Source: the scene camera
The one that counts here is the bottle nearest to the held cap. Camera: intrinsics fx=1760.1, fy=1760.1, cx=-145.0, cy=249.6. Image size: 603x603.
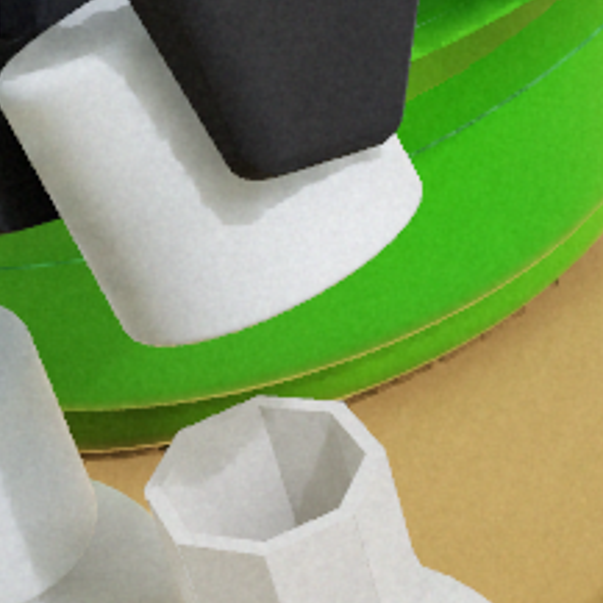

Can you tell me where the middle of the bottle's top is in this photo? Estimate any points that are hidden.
[260, 471]

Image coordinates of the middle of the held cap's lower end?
[270, 258]

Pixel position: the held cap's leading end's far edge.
[260, 210]

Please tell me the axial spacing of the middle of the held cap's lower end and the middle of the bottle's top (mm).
19.4 mm

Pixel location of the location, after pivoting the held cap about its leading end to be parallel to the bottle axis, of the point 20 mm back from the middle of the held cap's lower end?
[204, 36]

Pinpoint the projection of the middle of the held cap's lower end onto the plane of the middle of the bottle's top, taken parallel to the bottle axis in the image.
[326, 445]

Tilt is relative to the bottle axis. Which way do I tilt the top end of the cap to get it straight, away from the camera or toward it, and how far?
Toward the camera, 15 degrees

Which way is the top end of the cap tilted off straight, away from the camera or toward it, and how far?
Away from the camera, 15 degrees

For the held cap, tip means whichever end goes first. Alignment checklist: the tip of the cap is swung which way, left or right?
right

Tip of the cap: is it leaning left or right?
Right.

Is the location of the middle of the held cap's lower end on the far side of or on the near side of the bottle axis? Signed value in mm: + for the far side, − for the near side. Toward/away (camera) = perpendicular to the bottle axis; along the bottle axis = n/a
0.9

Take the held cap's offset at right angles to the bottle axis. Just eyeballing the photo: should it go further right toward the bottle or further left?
It should go further left.
